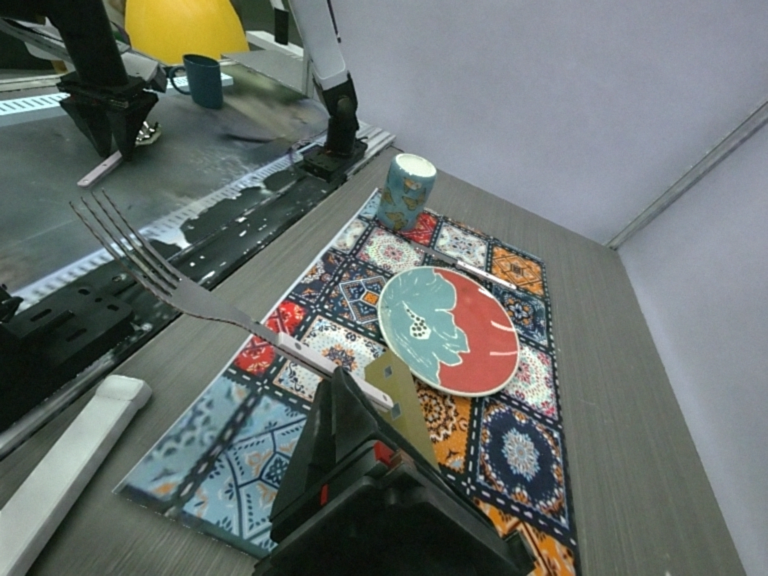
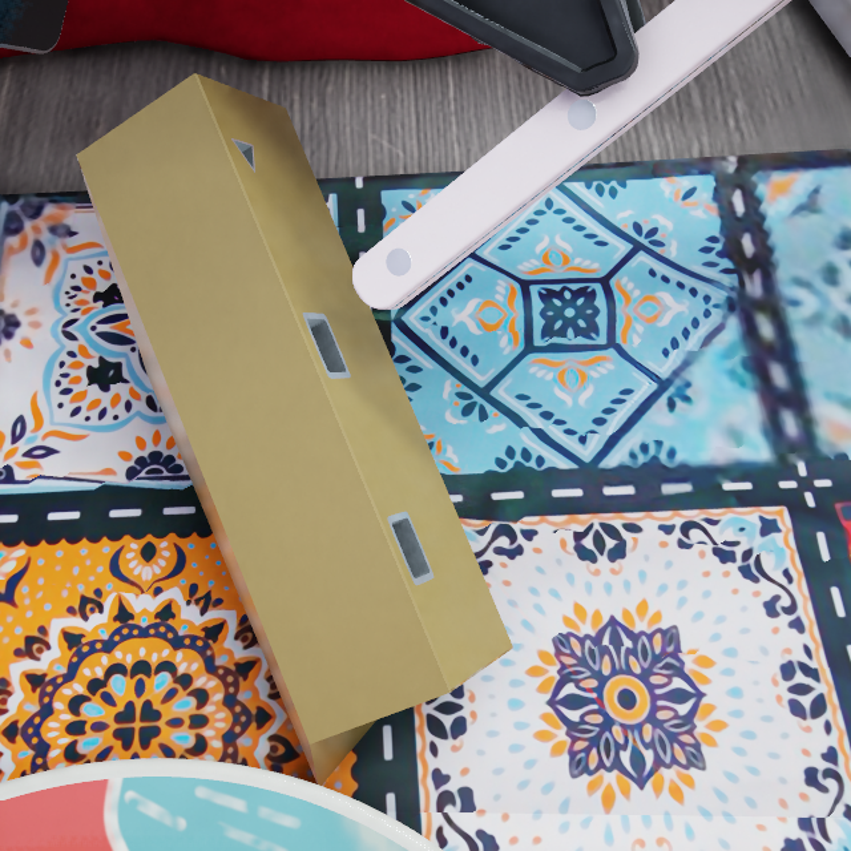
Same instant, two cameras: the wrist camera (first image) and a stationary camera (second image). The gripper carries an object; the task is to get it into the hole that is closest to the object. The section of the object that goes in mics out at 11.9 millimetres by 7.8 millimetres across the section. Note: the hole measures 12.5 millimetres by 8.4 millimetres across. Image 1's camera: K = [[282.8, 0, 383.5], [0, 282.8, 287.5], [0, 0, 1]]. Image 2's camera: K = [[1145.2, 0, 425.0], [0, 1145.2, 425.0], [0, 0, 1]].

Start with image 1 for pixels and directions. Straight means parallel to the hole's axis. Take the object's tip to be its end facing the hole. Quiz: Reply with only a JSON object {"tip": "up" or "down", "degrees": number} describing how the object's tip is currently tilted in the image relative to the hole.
{"tip": "up", "degrees": 5}
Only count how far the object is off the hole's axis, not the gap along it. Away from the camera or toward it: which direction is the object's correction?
Away from the camera.
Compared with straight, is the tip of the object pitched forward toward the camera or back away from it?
The tip is pitched back away from the camera.
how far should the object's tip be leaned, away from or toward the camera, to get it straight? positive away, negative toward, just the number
-8°
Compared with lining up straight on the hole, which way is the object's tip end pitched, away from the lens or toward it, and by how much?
Away from the lens, 8°
